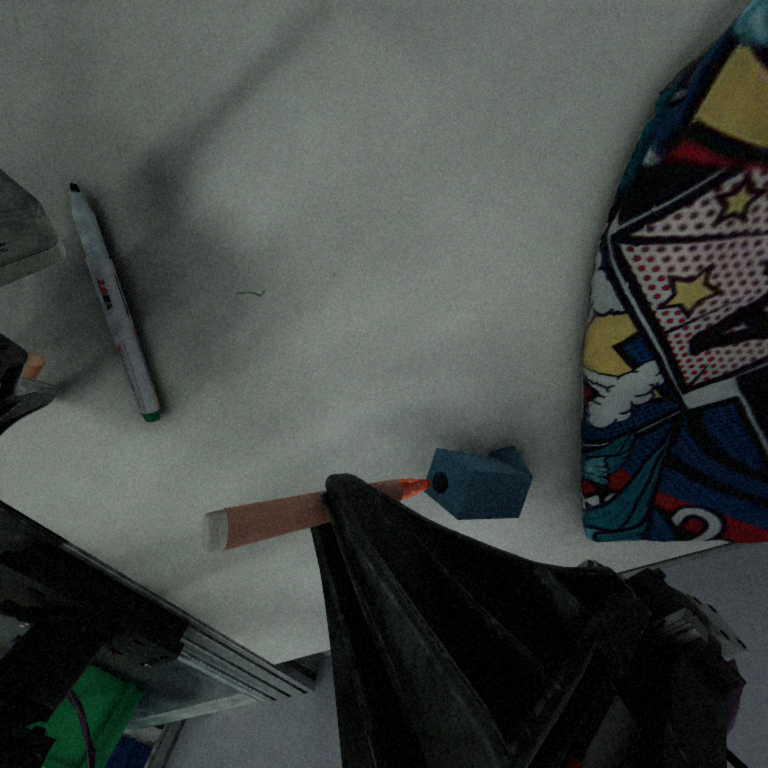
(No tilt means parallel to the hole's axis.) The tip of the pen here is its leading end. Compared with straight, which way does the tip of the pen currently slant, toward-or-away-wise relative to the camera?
Away from the camera
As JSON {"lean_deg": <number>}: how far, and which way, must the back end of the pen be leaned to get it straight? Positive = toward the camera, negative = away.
{"lean_deg": -6}
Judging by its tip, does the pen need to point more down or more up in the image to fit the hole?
down
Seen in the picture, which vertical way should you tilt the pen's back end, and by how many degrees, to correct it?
Up, 10°
